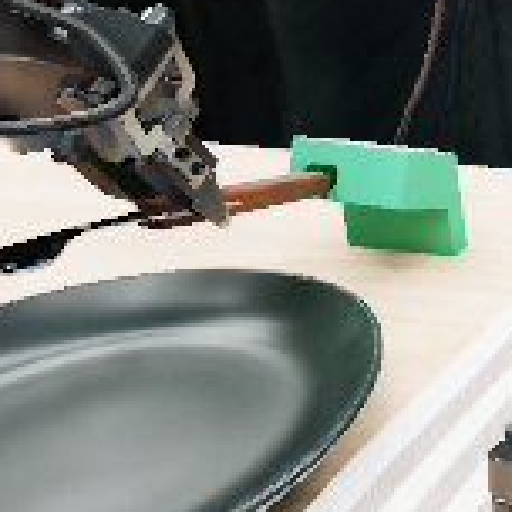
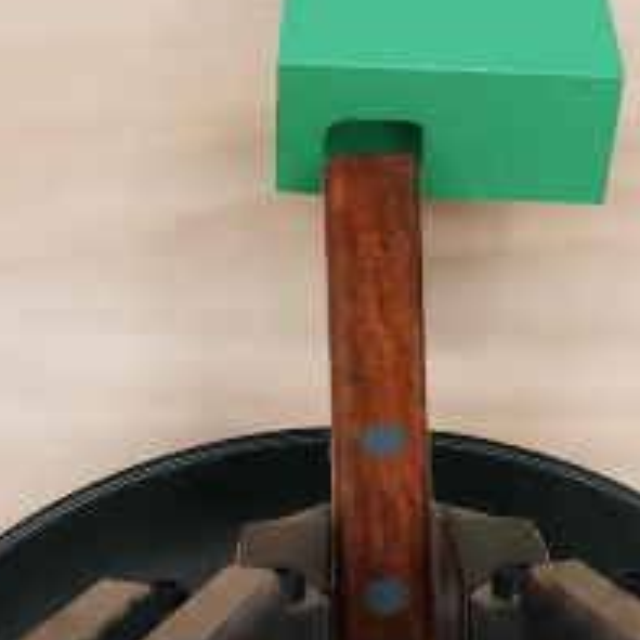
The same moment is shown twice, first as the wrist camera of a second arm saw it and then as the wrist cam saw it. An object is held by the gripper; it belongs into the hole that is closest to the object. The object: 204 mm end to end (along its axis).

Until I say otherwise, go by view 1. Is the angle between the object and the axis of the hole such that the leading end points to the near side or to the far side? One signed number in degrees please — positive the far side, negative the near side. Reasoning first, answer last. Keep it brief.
Leading end at [314, 182]
50 mm back along its center line: [239, 197]
If it were straight, that would be at [237, 181]
The difference has a component of 2.2 px to the near side
At about 2.12 px/mm, that's 2.2 / 2.12 = 1.0 mm
Its back end leans asin(1.0 / 50) = 1° that way, so its leading end points to the far side
=> +1
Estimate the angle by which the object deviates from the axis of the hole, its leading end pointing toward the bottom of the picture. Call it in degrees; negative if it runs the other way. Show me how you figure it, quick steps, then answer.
Leading end at [314, 182]
50 mm back along its center line: [239, 197]
If it were straight, that would be at [237, 181]
The difference has a component of 16.4 px toward the bottom of the picture
At about 2.29 px/mm, that's 16.4 / 2.29 = 7.2 mm
Its back end leans asin(7.2 / 50) = 8° that way, so its leading end points toward the top of the picture
=> -8
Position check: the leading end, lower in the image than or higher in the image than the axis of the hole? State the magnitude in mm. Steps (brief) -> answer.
Leading end at [314, 182], hole at [320, 175]
Gap along the axis ≈ 2.7 mm
Pushed straight in, it lands at [318, 182]
Its miss has a component of 7.0 px toward the bottom of the picture
Scale that way ≈ 2.07 px/mm
Offset = 7.0 / 2.07 = 3.4 mm
=> 3.4 mm lower
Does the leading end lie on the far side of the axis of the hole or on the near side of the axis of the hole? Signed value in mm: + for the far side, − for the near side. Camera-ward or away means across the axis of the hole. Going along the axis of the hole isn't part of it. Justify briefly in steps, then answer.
View 1: leading end at [314, 182], hole at [320, 175]
View 2: leading end at [371, 171], hole at [373, 146]
Let g be the gap along the axis, d the offset away from view 1's camera, and s the offset downward in view 1
s ≈ 3.4 mm
In view 1 it looks 2.1 mm out along the axis: 0.59 g + 0.81 d = 2.1
In view 2 it looks -0.4 mm across the axis (right is positive): -1.0 d + 0.06 s = -0.4
Solving: g = 2.7 mm, d = 0.6 mm
=> +0.6
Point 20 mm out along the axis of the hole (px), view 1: [291, 175]
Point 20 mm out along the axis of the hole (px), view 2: [372, 217]
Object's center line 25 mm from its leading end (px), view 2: [374, 278]
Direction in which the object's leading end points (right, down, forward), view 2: [-0.03, -0.70, 0.72]
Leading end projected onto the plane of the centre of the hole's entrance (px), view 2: [371, 161]
